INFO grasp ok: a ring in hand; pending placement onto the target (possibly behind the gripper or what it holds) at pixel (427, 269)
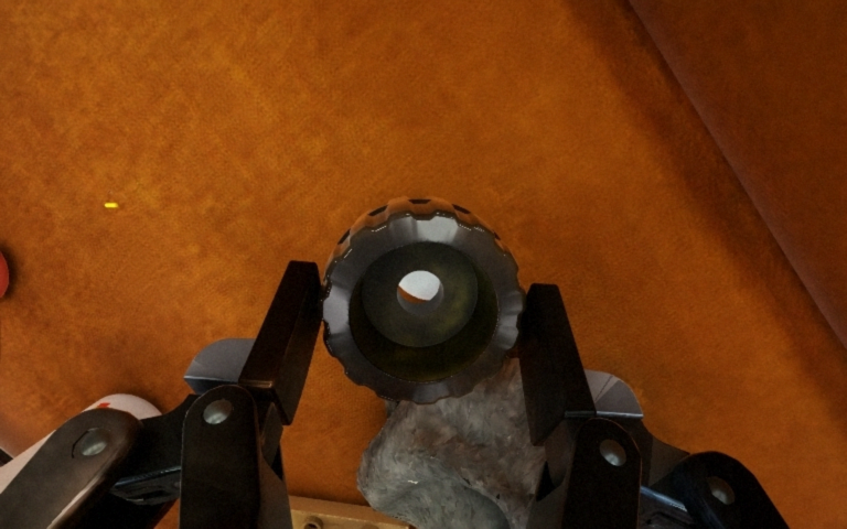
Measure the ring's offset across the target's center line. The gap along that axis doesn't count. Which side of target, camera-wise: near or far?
Far.
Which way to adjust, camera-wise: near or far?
Near.
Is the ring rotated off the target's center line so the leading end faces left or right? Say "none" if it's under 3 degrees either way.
left
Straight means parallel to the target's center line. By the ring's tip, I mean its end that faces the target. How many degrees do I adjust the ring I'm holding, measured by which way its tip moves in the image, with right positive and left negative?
9°
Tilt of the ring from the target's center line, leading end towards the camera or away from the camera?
away
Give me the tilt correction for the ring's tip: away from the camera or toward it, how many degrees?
Toward the camera, 7°
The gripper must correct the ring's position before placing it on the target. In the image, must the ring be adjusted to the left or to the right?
To the right
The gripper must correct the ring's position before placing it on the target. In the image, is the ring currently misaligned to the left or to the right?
To the left
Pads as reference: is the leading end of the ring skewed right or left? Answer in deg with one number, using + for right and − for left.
-3
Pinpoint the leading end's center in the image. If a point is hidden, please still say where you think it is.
(418, 282)
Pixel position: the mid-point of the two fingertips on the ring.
(427, 282)
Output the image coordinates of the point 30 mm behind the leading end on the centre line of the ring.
(424, 313)
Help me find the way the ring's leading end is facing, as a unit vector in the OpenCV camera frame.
[-0.07, -0.24, 0.97]
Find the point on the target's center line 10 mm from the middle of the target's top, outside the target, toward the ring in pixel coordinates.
(424, 278)
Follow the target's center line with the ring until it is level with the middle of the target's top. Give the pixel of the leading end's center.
(420, 275)
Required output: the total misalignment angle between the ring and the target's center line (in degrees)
11 degrees
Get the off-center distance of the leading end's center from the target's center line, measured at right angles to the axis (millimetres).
3.4 mm
